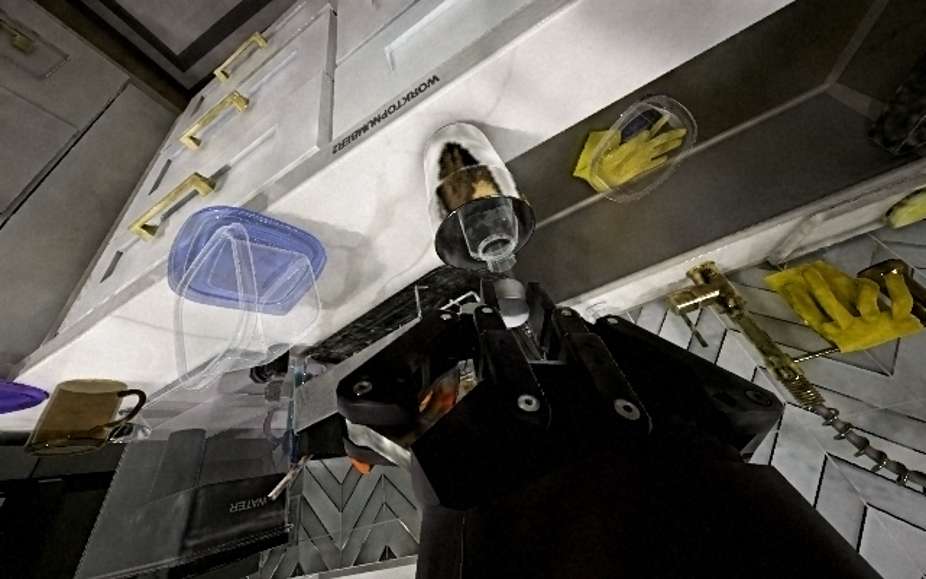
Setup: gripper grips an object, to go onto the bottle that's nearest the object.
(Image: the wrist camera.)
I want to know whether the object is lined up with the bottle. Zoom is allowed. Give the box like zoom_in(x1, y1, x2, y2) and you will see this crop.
zoom_in(440, 200, 590, 350)
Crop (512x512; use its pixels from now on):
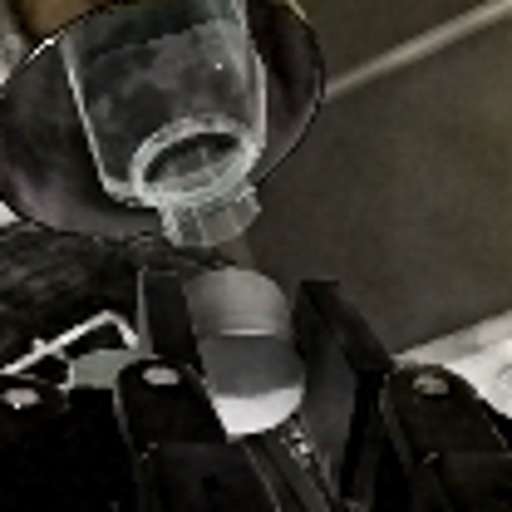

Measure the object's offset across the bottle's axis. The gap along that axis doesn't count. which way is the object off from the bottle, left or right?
left

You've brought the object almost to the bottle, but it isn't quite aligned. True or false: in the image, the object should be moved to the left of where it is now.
False

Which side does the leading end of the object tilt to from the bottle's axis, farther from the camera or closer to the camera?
farther

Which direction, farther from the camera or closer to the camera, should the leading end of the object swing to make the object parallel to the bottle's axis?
closer

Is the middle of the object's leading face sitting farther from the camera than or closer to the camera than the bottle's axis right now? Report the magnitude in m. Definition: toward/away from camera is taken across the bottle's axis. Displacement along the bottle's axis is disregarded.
0.008 m farther

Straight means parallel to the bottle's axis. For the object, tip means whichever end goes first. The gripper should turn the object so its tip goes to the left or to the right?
So the tip goes to the left.

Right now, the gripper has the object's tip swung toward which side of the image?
Right
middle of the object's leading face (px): (225, 319)
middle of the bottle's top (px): (213, 219)
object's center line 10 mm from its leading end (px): (232, 354)
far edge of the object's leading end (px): (240, 364)
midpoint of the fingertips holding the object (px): (229, 321)
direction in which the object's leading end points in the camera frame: [0.00, -0.60, 0.80]
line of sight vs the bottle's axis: 56°
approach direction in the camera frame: [-0.22, -0.83, 0.52]
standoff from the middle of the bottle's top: 0.016 m
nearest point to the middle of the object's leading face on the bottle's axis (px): (239, 290)
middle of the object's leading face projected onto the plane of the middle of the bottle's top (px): (200, 250)
